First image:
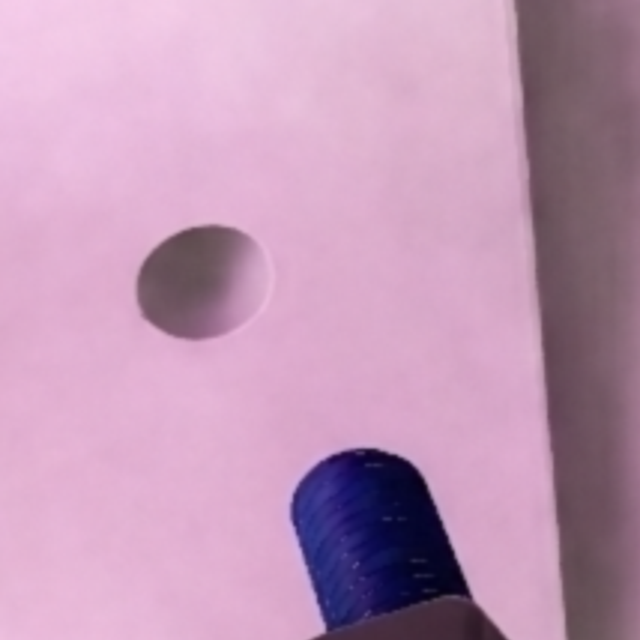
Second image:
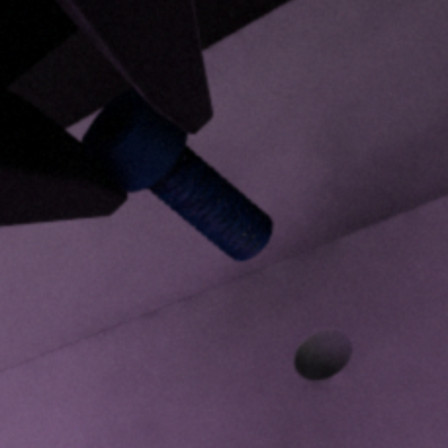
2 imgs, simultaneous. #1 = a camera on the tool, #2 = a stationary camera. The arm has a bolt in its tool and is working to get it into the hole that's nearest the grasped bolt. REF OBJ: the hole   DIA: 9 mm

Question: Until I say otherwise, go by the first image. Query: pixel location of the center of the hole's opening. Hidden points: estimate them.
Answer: [205, 285]

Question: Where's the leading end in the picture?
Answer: [358, 500]

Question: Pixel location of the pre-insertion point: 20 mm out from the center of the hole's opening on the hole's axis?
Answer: [272, 480]

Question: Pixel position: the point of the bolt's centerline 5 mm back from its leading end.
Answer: [376, 550]

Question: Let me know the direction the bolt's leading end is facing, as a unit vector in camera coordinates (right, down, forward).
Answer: [-0.23, -0.61, 0.76]

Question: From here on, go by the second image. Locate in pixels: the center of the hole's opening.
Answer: [322, 353]

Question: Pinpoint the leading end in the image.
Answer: [250, 237]

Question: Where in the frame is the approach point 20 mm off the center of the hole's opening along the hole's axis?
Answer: [247, 272]

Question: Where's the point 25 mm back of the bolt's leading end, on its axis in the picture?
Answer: [128, 137]

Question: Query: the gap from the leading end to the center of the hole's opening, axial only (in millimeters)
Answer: 21.8 mm

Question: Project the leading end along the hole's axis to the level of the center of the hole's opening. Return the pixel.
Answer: [330, 326]

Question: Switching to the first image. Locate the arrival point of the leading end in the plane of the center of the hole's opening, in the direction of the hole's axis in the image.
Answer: [276, 288]

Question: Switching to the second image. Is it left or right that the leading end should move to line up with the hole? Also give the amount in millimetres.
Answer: Left, 3.7 mm

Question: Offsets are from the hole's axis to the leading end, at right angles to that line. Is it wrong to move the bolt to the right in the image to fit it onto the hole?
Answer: Yes

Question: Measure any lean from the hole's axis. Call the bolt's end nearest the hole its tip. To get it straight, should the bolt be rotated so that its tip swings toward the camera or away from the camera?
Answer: Away from the camera

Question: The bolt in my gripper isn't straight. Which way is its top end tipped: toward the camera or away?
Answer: Away from the camera.

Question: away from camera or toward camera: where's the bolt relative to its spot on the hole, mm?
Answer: away from camera, 3.3 mm

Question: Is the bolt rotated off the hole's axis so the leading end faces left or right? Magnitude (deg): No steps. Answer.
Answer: Right, 7°
